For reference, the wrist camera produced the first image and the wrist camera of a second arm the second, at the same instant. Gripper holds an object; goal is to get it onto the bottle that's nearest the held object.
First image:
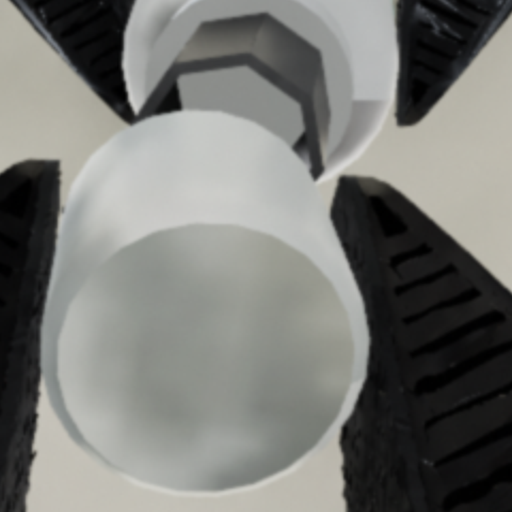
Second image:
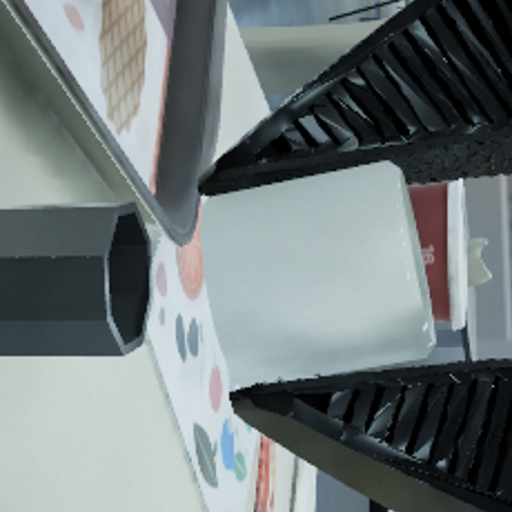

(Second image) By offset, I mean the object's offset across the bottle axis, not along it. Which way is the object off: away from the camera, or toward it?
away
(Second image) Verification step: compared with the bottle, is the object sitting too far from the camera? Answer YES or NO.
YES
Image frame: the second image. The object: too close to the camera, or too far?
Too far
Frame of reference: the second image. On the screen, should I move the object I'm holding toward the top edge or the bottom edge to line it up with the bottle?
top
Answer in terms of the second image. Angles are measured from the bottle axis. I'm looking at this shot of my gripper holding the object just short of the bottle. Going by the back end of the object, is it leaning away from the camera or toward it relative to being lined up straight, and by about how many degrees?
Away from the camera, 2°
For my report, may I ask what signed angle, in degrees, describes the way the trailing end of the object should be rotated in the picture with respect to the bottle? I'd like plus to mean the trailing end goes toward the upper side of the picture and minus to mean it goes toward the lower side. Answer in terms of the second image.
-10°
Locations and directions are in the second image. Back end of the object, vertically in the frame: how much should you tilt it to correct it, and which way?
10°, down
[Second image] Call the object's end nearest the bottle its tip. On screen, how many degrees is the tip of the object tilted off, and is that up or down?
10°, down
